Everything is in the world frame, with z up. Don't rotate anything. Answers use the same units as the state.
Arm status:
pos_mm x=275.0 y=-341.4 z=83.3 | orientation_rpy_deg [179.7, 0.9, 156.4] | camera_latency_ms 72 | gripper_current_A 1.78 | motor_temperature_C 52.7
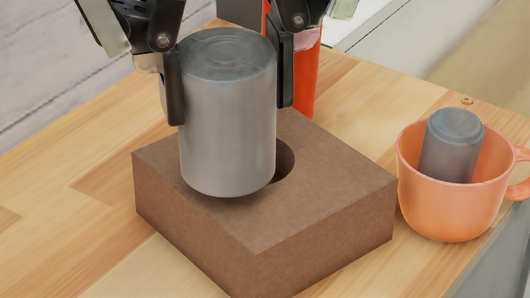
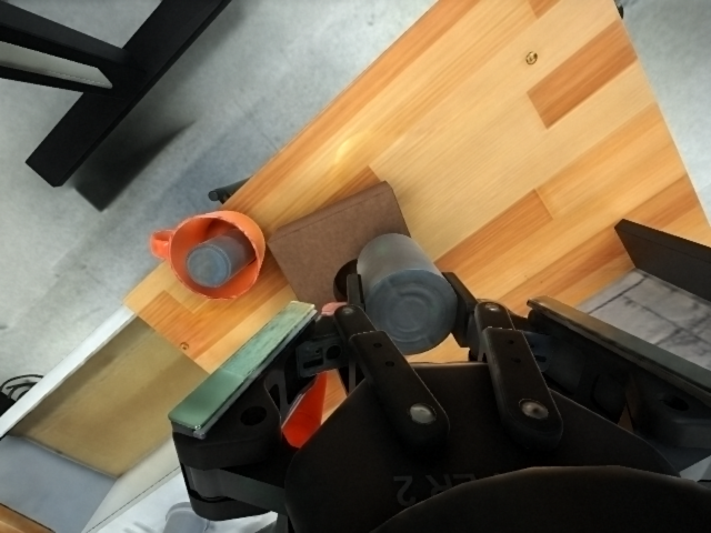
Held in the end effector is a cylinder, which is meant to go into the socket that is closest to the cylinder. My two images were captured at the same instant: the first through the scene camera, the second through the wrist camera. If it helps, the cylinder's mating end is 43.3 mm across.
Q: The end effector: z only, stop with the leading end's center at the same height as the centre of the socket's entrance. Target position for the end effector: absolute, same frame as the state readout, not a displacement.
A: x=275.0 y=-341.4 z=71.0
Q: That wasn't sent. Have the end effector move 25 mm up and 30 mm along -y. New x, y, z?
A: x=275.0 y=-371.4 z=108.3
